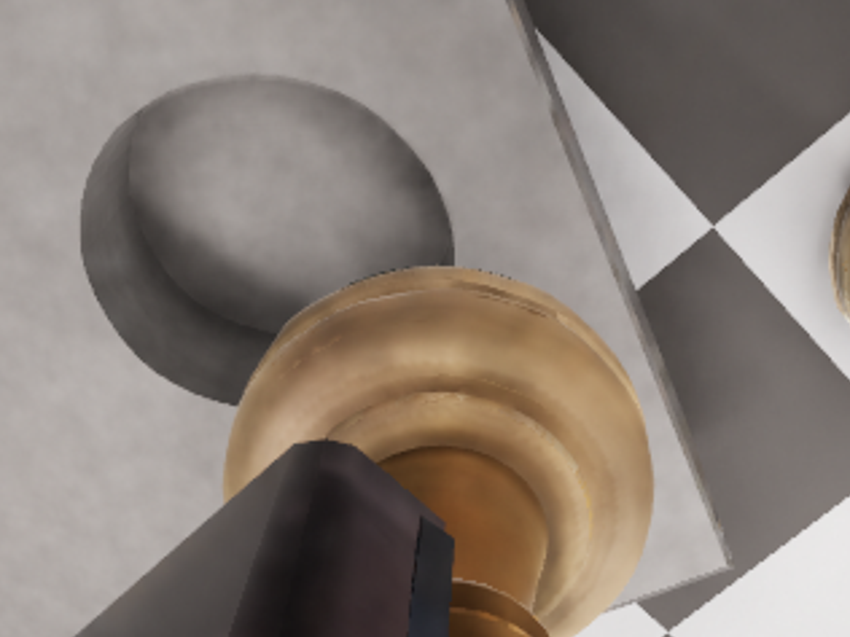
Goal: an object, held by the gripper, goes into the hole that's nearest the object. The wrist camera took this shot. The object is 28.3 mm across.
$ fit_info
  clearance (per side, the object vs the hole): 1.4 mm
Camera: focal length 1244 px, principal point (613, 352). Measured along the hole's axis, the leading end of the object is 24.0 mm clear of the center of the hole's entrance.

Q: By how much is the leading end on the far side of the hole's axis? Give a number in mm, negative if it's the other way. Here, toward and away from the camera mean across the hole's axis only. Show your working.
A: Leading end at (445, 443), hole at (271, 253)
Gap along the axis ≈ 24.0 mm
Pushed straight in, it lands at (451, 308)
Its miss has a component of 16.4 px away from the camera
Scale that way ≈ 10.57 px/mm
Offset = 16.4 / 10.57 = 1.6 mm
So: 1.6
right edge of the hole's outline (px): (452, 292)
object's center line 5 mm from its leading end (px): (442, 478)
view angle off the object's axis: 28°
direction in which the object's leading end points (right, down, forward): [-0.09, -0.41, 0.91]
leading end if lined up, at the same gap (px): (219, 379)
